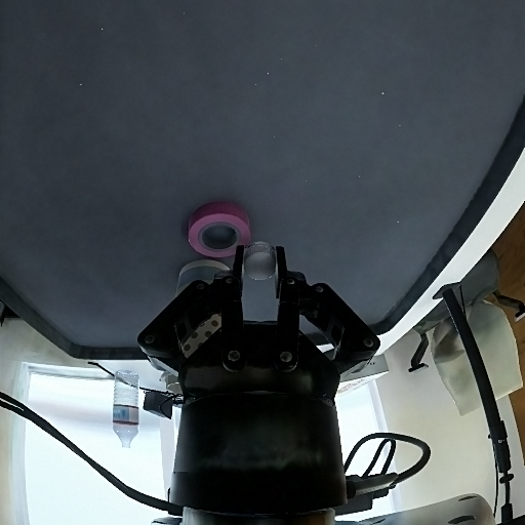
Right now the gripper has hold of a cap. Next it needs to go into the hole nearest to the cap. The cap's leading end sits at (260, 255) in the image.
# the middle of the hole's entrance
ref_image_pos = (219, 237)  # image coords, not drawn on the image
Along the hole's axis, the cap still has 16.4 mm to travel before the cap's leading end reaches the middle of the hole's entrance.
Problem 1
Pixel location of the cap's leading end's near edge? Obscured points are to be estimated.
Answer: (259, 241)
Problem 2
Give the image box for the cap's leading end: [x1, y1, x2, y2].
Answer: [243, 241, 276, 269]
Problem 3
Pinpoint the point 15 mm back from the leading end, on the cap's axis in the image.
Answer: (260, 266)
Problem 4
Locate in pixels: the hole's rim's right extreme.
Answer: (237, 235)
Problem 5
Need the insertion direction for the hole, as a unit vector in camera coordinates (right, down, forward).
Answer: [-0.13, -0.79, 0.60]
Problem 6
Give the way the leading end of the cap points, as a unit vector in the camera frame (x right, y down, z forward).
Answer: [-0.01, -0.54, 0.84]
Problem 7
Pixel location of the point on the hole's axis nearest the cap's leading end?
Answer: (219, 252)
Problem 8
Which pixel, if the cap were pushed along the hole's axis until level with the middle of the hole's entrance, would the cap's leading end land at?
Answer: (257, 241)
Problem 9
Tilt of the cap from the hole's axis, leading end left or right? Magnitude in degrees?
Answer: Right, 6°
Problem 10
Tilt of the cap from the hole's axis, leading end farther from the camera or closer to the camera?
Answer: Farther
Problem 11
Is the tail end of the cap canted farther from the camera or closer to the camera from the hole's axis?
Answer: Closer
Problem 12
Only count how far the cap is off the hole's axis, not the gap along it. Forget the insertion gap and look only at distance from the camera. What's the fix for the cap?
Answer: Move it toward the camera.
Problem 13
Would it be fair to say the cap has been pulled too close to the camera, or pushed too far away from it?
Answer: pushed
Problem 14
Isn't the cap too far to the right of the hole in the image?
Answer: Yes
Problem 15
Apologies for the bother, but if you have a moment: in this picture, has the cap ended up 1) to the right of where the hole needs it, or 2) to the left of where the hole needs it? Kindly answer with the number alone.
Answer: 1
